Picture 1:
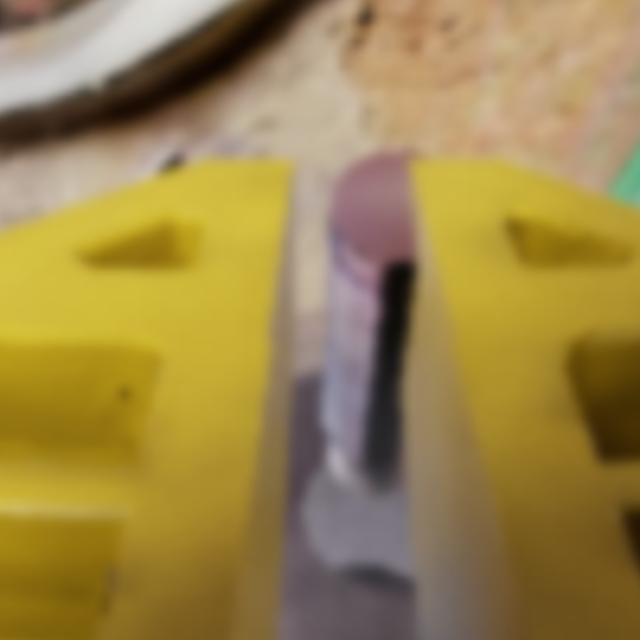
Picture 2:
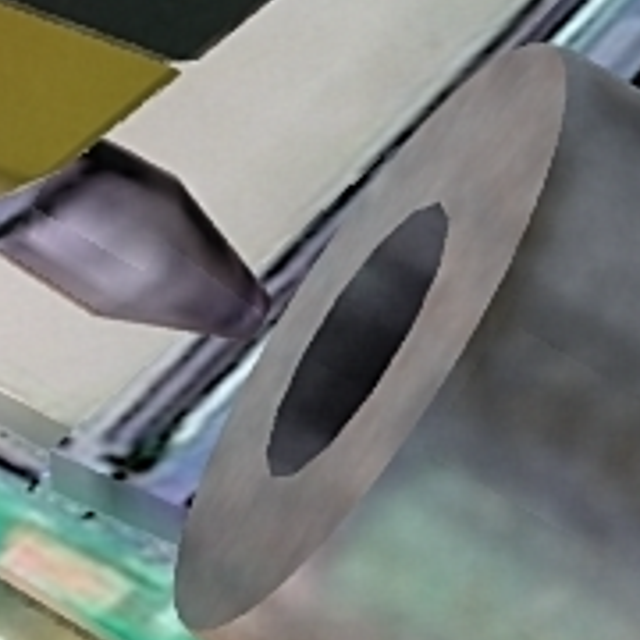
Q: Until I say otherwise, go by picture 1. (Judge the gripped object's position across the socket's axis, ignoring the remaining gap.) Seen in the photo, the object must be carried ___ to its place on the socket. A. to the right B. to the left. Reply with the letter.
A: A
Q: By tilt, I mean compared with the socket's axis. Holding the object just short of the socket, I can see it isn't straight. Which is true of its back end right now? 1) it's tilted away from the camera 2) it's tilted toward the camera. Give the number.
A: 2
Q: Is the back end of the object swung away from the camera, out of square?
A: No
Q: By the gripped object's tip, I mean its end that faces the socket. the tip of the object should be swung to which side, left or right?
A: left
